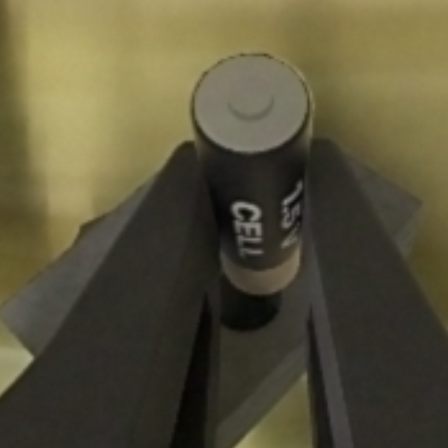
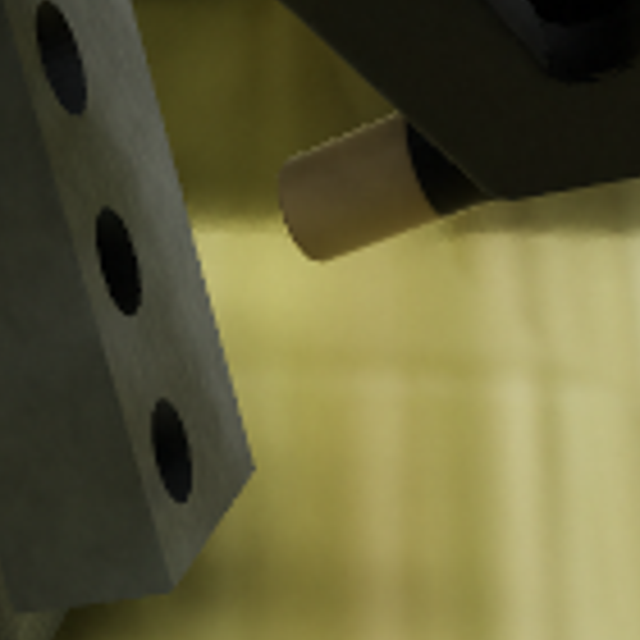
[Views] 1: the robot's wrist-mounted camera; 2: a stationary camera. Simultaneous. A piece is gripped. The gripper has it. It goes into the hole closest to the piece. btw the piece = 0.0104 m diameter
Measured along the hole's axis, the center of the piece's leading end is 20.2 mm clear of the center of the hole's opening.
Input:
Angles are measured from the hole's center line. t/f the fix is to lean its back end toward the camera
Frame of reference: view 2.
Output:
false

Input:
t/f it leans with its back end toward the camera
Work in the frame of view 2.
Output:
true

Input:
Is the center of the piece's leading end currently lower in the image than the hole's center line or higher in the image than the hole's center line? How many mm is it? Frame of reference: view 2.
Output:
Lower, 0.4 mm

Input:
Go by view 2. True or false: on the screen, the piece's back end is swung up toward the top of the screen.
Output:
True

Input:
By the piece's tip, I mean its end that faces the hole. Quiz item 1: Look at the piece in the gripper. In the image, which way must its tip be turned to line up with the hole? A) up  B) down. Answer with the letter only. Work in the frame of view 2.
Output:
A

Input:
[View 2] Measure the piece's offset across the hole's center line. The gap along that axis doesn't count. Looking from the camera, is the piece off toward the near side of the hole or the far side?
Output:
Near side
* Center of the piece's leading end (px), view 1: (261, 259)
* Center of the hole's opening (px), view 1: (245, 298)
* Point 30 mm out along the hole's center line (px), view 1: (226, 201)
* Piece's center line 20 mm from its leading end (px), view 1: (257, 206)
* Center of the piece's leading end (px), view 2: (301, 213)
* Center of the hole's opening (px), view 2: (119, 261)
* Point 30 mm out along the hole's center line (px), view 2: (415, 175)
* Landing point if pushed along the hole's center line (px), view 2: (104, 270)
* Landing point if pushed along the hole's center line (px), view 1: (268, 316)
